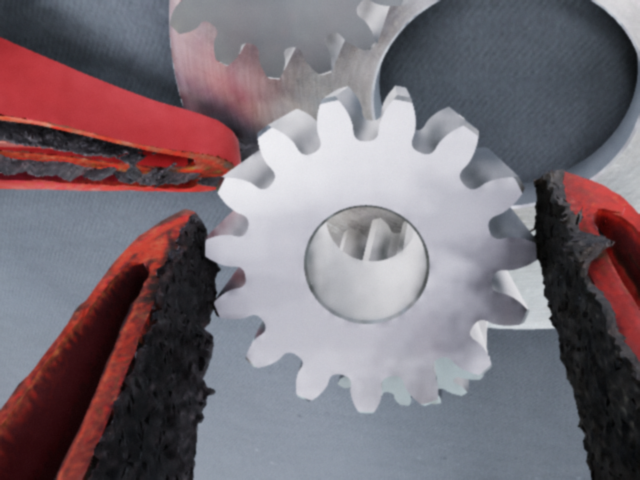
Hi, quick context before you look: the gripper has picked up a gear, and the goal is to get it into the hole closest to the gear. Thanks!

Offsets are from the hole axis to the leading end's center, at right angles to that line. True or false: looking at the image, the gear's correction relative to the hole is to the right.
True
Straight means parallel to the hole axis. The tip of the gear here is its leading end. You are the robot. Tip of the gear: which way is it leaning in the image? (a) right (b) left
b
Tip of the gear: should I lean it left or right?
Right.
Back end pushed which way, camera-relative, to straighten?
Away from the camera.
